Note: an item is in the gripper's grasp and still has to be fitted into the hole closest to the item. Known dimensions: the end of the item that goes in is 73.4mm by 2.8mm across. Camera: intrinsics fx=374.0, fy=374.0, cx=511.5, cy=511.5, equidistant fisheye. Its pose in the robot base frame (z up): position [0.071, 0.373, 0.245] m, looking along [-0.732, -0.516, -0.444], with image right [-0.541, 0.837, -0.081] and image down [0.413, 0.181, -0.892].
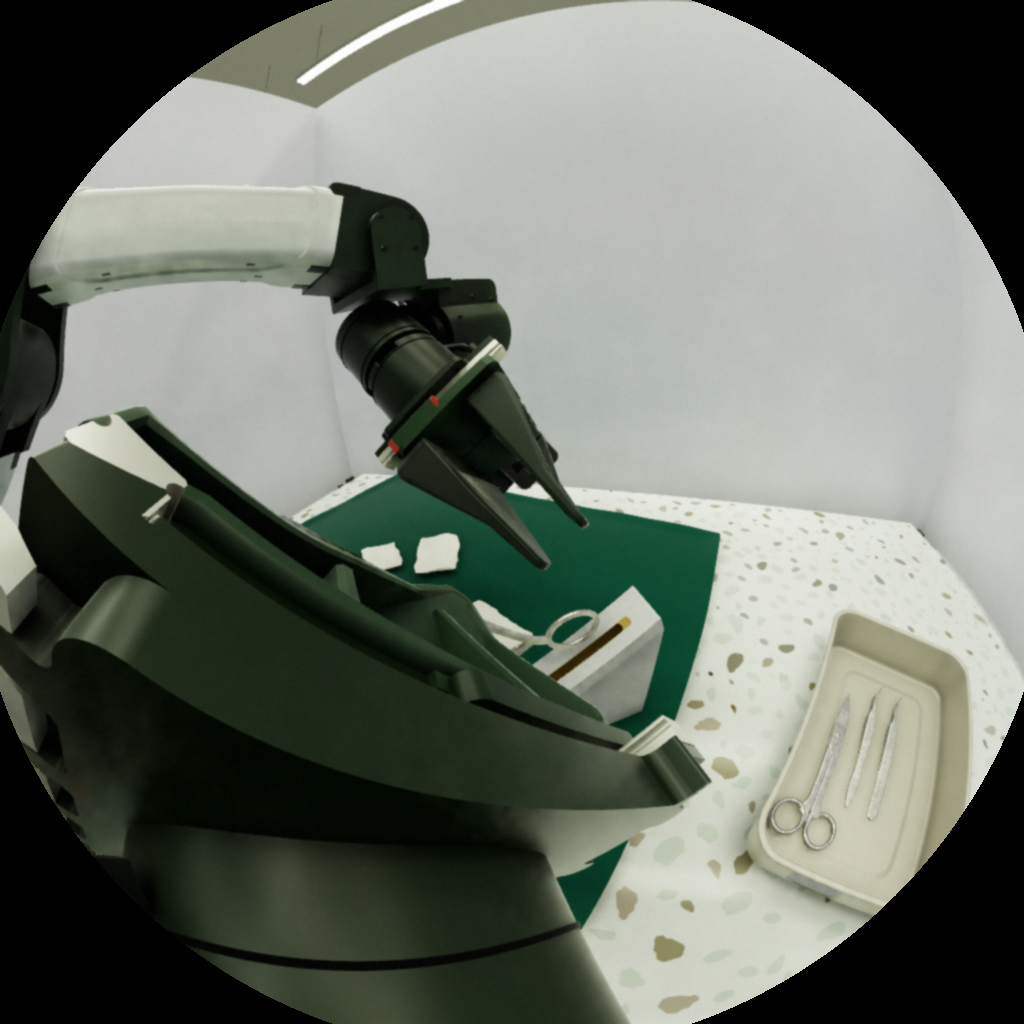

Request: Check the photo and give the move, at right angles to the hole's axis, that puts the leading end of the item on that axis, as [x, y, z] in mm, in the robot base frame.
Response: [0.0, 5.8, 0.0]
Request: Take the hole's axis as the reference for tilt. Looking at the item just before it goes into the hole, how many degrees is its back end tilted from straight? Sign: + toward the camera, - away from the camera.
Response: -14°
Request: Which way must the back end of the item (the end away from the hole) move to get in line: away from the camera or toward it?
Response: Toward it
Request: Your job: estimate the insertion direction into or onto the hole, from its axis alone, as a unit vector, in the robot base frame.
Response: [-0.65, 0.00, -0.76]
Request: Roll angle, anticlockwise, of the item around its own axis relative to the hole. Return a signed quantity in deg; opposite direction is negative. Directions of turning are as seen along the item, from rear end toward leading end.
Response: 1
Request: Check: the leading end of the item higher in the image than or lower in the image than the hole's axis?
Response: Higher
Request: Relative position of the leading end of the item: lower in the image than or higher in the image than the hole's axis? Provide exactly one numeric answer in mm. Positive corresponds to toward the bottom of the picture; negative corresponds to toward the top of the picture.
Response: -1.6
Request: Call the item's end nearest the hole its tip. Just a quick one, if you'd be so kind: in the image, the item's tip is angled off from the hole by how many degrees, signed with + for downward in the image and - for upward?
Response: +10°
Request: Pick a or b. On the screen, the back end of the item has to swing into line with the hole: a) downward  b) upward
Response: a
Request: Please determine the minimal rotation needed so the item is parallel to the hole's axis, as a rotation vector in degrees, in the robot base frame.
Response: [-12, 6, 10]
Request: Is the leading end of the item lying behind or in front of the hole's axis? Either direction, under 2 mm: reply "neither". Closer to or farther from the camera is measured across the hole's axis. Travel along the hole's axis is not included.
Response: Behind
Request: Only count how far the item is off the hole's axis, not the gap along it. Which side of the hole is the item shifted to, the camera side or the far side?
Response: The far side, 5.6 mm.
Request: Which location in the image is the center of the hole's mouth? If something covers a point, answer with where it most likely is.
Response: [561, 672]
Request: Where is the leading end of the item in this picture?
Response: [549, 668]
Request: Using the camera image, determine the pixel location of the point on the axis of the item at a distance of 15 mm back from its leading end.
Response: [533, 660]
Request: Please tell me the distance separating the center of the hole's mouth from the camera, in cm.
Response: 19.1 cm
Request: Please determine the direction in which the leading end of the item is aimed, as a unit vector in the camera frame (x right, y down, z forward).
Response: [0.58, 0.53, 0.61]
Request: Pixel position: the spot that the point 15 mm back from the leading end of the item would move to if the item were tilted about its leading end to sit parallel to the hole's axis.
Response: [539, 666]
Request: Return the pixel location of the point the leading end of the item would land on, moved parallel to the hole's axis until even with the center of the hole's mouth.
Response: [550, 668]
